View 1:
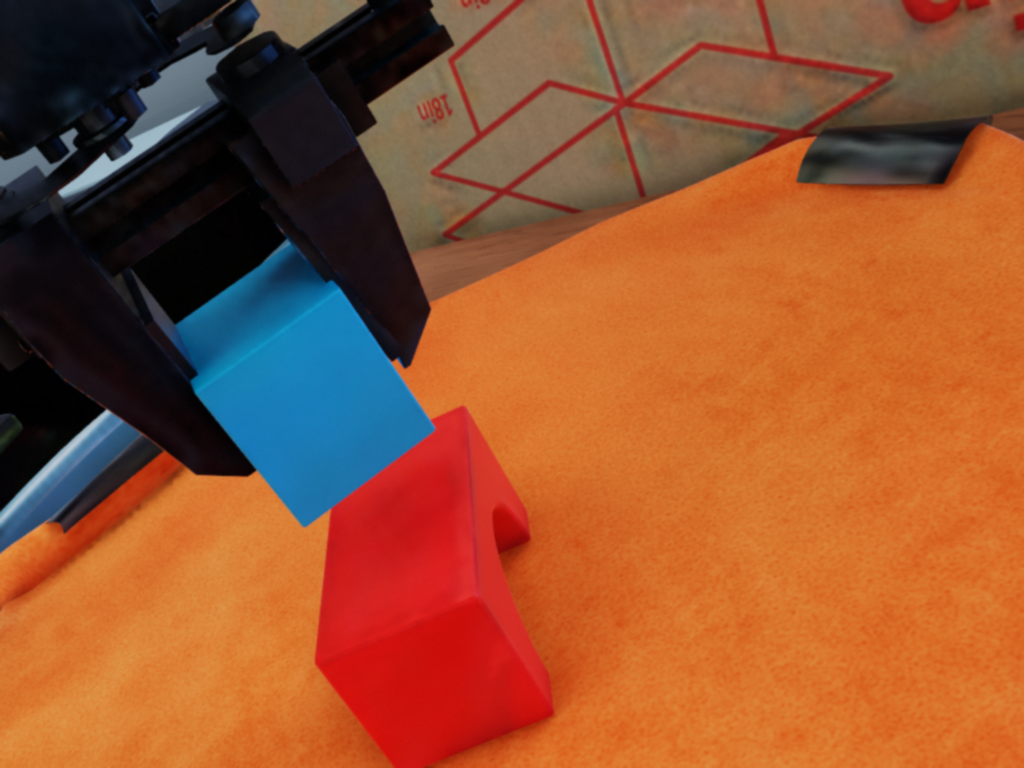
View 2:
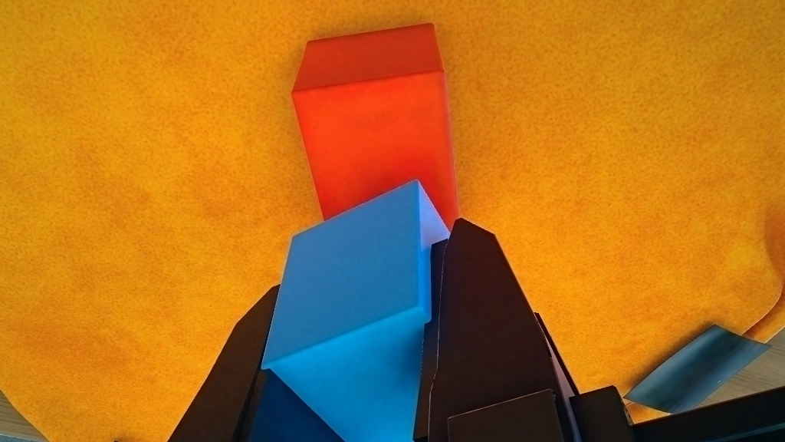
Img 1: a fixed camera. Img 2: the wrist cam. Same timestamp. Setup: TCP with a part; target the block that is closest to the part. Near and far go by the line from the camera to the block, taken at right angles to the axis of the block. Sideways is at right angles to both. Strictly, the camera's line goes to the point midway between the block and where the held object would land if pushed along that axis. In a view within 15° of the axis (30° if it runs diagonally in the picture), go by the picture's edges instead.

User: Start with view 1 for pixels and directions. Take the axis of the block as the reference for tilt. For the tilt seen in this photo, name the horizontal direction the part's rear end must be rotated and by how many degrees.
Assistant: Right, 3°
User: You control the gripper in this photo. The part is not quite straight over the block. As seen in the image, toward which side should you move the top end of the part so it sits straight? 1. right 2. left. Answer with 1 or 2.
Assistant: 1
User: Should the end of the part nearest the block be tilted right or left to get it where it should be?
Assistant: left
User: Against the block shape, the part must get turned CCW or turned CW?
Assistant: CW
